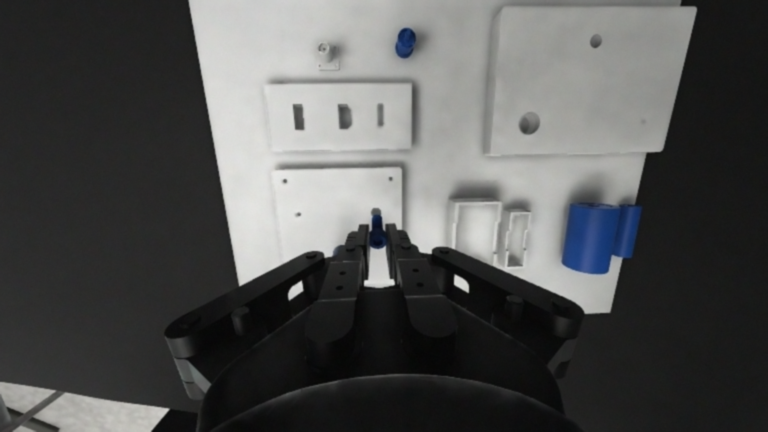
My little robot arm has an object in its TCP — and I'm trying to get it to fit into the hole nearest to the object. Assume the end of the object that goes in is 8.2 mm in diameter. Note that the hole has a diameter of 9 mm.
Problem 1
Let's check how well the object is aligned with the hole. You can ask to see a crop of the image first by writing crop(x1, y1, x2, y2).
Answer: crop(330, 160, 430, 260)
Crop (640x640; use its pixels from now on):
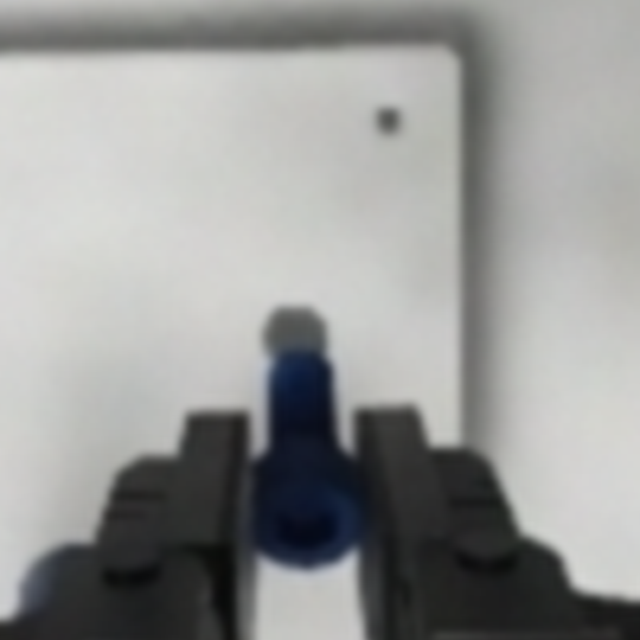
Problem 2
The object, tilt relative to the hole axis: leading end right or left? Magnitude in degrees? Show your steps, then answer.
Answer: Leading end at [300, 373]
20 mm back along its center line: [304, 477]
If it were straight, that would be at [301, 414]
The difference has a component of 2.1 px right
At about 8.98 px/mm, that's 2.1 / 8.98 = 0.2 mm
Its rear end leans asin(0.2 / 20) = 1° that way, so its leading end points left
Answer: Left, 1 degree
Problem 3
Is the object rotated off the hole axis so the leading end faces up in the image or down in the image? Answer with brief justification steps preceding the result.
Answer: Leading end at [300, 373]
20 mm back along its center line: [304, 477]
If it were straight, that would be at [301, 414]
The difference has a component of 67.1 px down in the image
At about 8.64 px/mm, that's 67.1 / 8.64 = 7.8 mm
Its rear end leans asin(7.8 / 20) = 23° that way, so its leading end points up in the image
Answer: Up
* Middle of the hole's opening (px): [295, 337]
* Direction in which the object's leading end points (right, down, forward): [-0.05, -0.58, 0.81]
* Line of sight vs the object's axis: 36 degrees
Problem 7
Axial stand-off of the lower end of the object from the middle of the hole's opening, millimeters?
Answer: Hard to tell from nearly end-on: roughly 12 to 33 mm. A side view would settle it.
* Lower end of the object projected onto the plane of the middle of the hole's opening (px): [299, 336]
